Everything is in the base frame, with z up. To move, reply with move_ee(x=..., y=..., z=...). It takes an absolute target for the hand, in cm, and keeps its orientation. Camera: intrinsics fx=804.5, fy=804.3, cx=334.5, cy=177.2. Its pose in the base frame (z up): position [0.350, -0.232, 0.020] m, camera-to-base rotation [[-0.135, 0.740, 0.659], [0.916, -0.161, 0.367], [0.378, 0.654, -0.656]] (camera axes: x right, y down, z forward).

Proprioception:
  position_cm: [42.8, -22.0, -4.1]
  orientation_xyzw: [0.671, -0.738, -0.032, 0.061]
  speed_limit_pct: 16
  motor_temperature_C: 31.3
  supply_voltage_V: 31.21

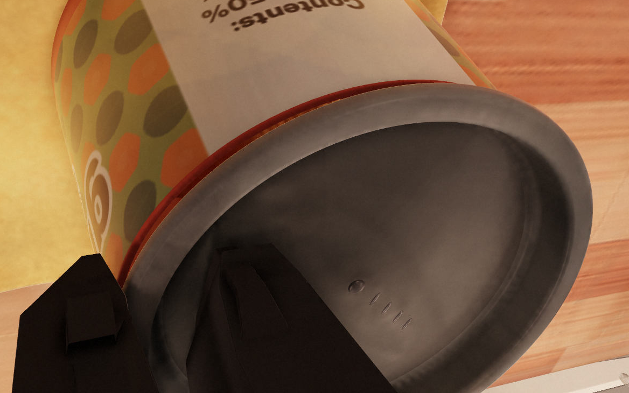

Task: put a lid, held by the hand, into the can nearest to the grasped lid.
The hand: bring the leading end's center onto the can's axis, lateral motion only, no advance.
move_ee(x=43.0, y=-22.0, z=-4.1)
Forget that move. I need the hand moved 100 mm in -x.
move_ee(x=32.8, y=-22.0, z=-4.1)
